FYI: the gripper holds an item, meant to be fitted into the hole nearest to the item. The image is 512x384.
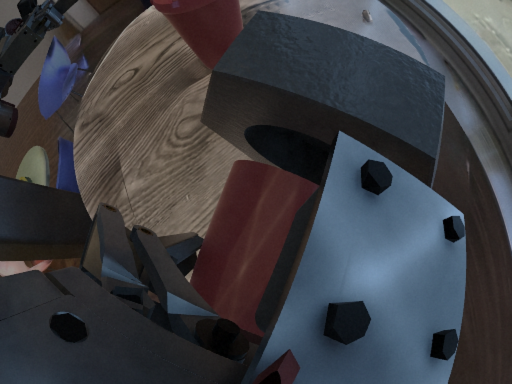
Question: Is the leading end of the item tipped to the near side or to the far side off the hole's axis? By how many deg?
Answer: 3 degrees to the far side
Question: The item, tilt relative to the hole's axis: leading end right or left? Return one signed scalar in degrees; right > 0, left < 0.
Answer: -1
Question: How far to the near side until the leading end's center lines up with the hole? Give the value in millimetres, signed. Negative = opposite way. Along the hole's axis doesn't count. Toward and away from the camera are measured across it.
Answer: +6.5
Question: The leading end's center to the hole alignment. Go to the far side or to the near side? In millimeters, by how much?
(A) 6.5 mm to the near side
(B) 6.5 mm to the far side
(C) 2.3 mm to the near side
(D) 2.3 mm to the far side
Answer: A
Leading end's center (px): (295, 194)
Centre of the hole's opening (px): (309, 166)
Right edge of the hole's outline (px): (372, 197)
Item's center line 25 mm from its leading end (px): (278, 232)
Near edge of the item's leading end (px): (303, 177)
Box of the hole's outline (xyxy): [244, 125, 378, 198]
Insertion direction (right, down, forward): [0.44, -0.89, 0.07]
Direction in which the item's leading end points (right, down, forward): [0.43, -0.89, 0.13]
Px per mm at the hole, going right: 1.7
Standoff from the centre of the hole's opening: 17.8 mm
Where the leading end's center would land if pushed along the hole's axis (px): (307, 168)
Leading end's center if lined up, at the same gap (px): (297, 193)
